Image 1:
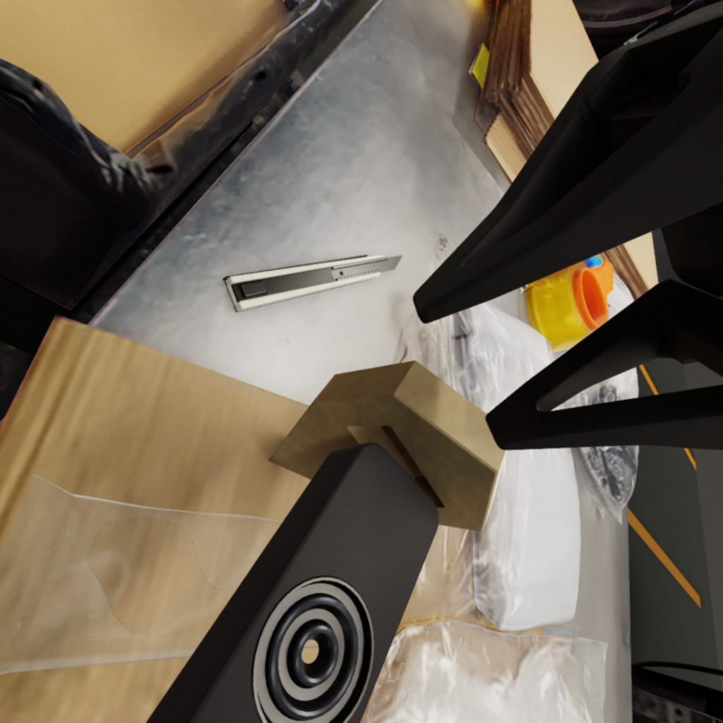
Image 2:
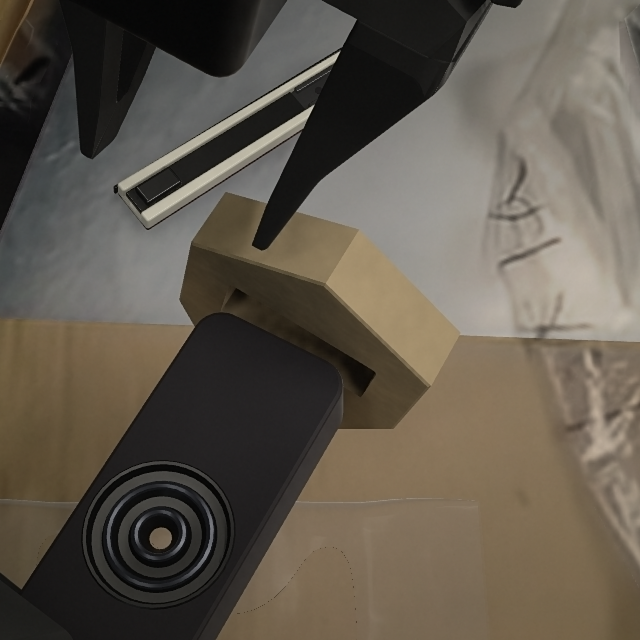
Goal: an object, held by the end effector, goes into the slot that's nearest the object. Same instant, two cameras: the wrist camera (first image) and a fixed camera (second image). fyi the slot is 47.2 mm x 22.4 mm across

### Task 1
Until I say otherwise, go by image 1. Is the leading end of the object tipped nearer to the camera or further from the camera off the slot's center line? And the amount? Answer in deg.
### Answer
1 deg further
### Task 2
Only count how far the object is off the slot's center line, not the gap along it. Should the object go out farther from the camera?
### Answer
Yes
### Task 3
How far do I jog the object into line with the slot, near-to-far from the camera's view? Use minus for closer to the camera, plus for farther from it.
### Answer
+2 mm
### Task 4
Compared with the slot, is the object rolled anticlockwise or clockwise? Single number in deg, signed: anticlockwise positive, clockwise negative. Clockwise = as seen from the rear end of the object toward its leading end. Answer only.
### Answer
12
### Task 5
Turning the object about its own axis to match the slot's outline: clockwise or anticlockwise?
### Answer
Clockwise
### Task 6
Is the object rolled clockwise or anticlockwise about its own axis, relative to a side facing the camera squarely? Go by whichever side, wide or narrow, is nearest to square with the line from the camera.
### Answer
Clockwise
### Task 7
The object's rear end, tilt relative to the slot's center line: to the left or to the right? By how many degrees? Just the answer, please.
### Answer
1 deg right
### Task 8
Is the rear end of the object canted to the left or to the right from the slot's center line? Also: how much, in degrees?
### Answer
1 deg right
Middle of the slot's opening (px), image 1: (396, 467)
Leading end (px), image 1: (391, 475)
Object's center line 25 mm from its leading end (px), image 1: (362, 532)
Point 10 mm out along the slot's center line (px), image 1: (385, 488)
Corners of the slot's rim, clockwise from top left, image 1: (346, 426), (389, 424), (446, 508), (402, 503)
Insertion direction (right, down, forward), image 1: [0.48, -0.62, 0.63]
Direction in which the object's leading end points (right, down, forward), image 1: [0.46, -0.62, 0.64]
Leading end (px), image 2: (282, 351)
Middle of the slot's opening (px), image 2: (296, 341)
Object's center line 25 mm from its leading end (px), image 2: (236, 424)
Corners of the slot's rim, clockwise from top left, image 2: (228, 283), (378, 373), (360, 397), (219, 312)
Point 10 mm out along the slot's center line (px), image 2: (278, 370)
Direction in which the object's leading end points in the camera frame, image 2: [0.48, -0.78, 0.41]
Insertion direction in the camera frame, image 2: [0.48, -0.78, 0.39]
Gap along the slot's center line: 5 mm
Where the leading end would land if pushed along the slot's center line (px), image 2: (291, 336)
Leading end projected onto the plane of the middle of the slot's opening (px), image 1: (397, 464)
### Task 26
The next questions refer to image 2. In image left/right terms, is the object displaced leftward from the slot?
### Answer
Yes
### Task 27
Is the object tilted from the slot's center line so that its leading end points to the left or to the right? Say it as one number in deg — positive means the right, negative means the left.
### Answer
0
